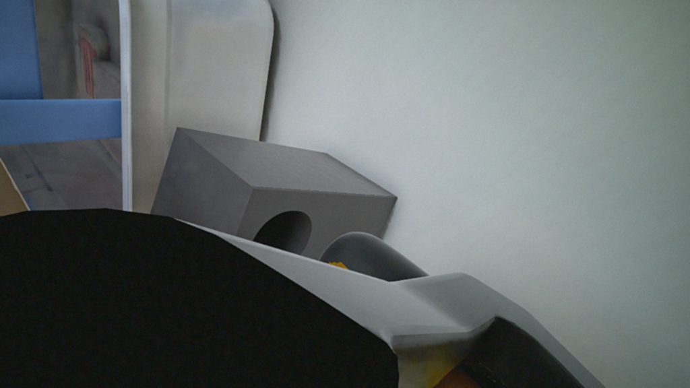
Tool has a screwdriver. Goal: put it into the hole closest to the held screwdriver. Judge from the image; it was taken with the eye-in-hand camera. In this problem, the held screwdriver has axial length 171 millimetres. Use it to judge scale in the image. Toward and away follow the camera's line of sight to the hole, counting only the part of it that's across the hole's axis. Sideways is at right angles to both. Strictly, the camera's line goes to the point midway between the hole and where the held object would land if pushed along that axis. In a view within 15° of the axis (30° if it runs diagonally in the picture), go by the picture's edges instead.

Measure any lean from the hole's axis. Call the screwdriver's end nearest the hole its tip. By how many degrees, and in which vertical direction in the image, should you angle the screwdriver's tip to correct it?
4° down
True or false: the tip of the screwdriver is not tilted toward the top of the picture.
False
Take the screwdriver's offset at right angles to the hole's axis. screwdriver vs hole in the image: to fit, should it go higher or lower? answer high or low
low
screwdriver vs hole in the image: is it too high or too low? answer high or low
high
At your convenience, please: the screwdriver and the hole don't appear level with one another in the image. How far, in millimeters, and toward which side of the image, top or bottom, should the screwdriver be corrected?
Toward the bottom, 6 mm
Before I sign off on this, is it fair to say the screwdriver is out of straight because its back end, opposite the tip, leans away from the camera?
Yes
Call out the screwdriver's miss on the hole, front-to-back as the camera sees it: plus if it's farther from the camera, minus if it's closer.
-13 mm
